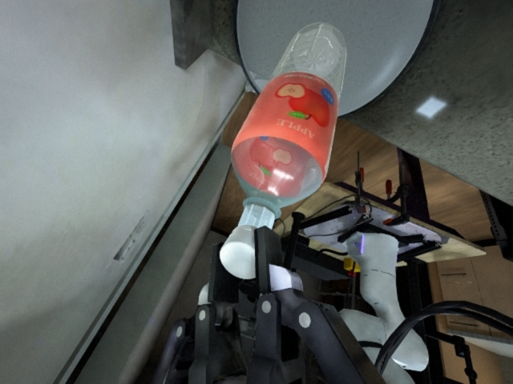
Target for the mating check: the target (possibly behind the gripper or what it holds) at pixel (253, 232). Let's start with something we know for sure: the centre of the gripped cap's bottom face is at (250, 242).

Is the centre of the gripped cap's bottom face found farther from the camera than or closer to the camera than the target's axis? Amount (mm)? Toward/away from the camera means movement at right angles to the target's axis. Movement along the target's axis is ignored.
Hard to tell from this view: probably between 3 mm closer and 8 mm farther. A closer look or another angle would help.
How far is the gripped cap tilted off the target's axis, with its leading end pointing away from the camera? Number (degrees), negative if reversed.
32
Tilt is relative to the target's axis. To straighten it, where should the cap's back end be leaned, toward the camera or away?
It should be leaned away from the camera.
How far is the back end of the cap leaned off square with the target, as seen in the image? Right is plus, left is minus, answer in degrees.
-7°
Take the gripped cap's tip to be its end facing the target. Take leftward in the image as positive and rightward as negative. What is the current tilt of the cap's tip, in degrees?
-7°
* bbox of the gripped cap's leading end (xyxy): [230, 224, 270, 259]
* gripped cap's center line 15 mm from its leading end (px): (242, 256)
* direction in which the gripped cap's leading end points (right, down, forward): [0.30, -0.38, 0.87]
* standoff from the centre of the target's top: 9 mm
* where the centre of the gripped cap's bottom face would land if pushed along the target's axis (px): (253, 232)
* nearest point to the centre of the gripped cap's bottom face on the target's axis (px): (249, 242)
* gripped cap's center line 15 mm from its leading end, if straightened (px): (243, 263)
